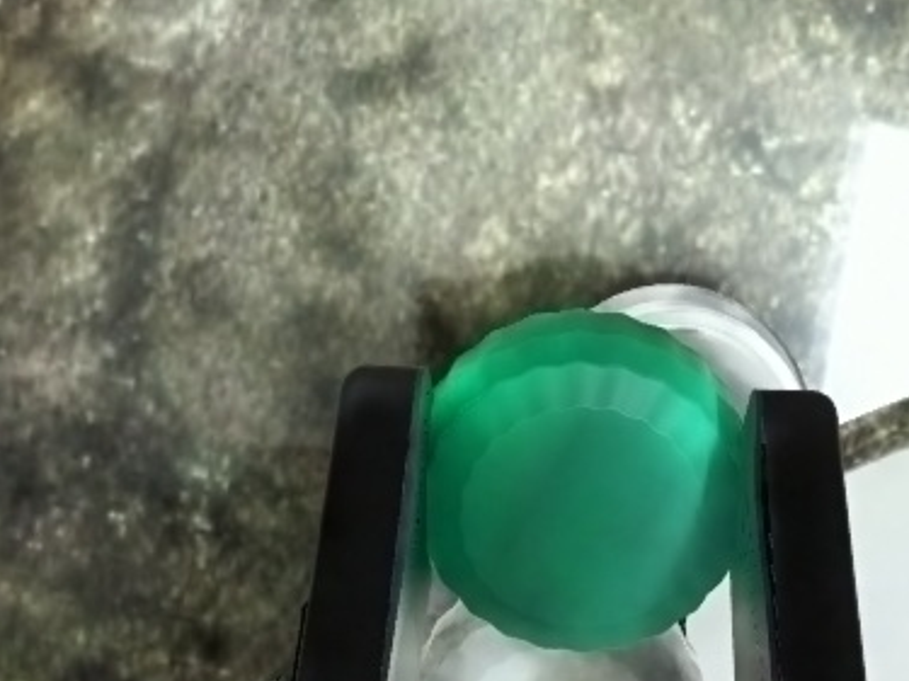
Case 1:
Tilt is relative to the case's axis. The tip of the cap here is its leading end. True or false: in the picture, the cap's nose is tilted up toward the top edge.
True

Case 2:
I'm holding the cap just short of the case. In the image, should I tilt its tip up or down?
Down

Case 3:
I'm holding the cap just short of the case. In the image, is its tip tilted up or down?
Up

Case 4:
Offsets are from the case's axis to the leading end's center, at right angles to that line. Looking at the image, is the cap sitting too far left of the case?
Yes

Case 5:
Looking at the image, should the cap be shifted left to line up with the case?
No

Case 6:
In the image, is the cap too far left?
Yes
